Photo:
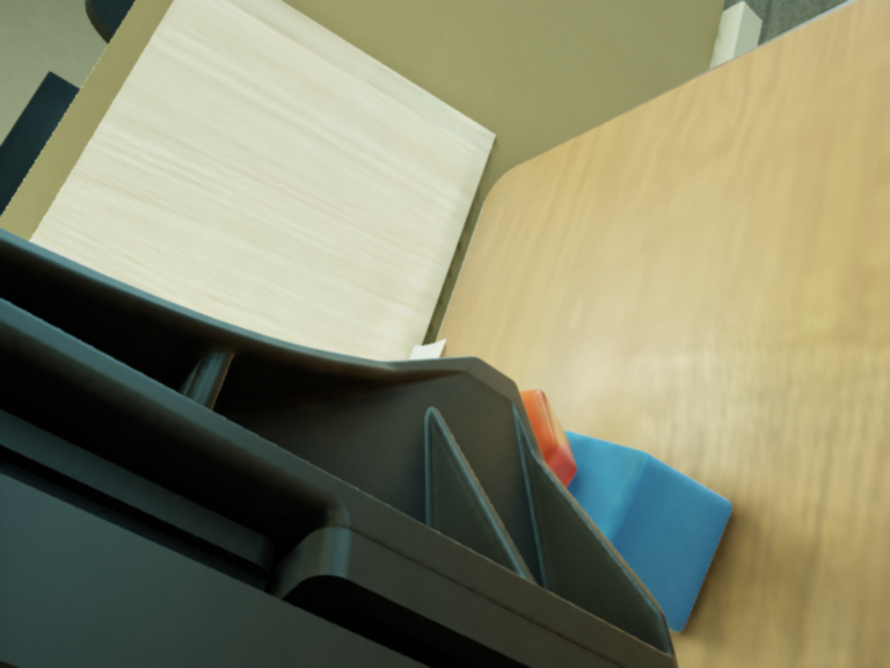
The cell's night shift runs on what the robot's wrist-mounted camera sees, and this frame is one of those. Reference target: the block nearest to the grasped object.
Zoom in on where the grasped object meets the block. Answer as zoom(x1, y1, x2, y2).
zoom(340, 270, 710, 640)
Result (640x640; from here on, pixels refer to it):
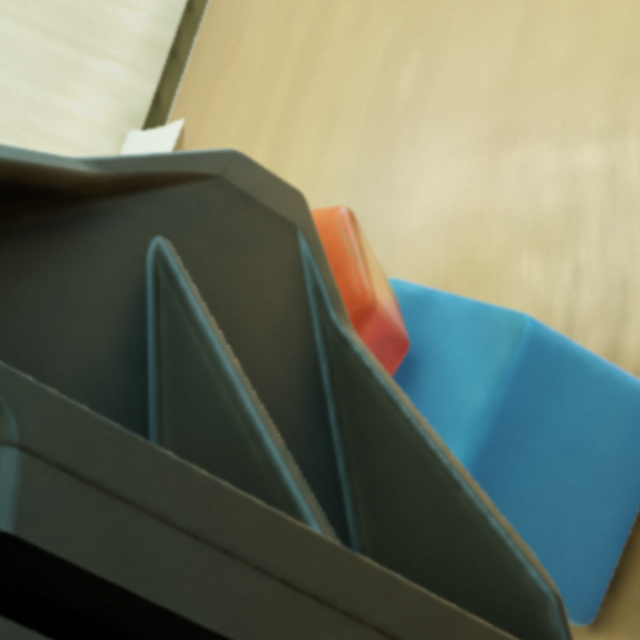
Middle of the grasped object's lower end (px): (366, 349)
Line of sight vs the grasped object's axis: 47.7°
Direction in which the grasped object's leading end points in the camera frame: [0.75, 0.43, 0.51]
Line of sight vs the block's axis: 49.3°
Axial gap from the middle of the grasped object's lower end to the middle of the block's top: 2 mm
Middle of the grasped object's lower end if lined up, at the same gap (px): (389, 396)
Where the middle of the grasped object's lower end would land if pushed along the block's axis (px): (375, 354)
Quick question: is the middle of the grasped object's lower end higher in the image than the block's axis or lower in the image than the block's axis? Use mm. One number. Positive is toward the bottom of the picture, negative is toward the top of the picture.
-4
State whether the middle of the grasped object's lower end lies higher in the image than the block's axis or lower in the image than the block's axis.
Higher
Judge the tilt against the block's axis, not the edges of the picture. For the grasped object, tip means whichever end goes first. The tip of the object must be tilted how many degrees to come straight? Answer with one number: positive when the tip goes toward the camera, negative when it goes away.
+3.7°
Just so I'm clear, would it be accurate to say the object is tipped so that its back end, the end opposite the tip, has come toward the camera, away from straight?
Yes
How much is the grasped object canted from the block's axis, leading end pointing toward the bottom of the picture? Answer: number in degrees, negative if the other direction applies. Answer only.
-0.5
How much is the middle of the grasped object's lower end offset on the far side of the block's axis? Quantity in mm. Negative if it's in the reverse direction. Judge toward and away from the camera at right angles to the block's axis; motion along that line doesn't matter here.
8
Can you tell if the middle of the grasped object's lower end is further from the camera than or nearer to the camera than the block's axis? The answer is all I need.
Further
